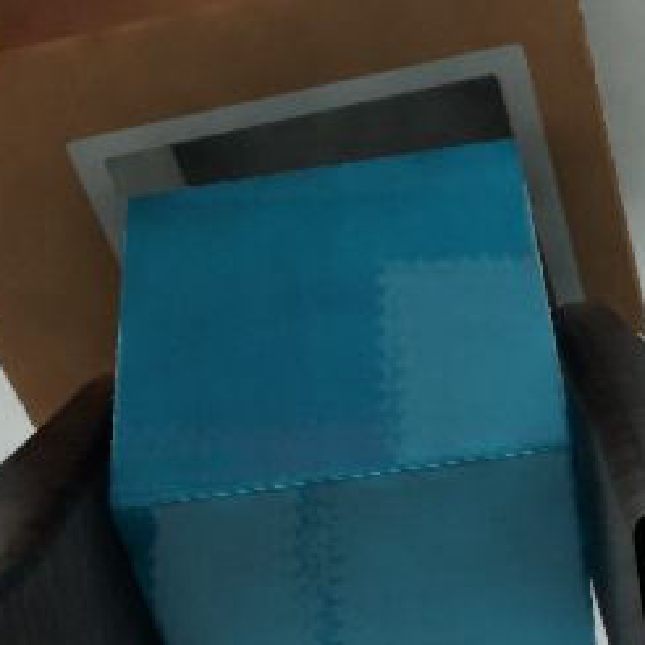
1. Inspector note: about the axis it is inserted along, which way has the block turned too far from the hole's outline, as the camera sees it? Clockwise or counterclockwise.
clockwise
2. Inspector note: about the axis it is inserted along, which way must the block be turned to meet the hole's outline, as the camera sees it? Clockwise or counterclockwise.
counterclockwise
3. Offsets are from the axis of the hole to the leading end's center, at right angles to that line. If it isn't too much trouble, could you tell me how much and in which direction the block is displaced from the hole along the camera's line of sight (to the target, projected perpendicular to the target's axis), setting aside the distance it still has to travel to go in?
4 mm away from the camera
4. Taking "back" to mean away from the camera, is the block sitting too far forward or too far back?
too far back
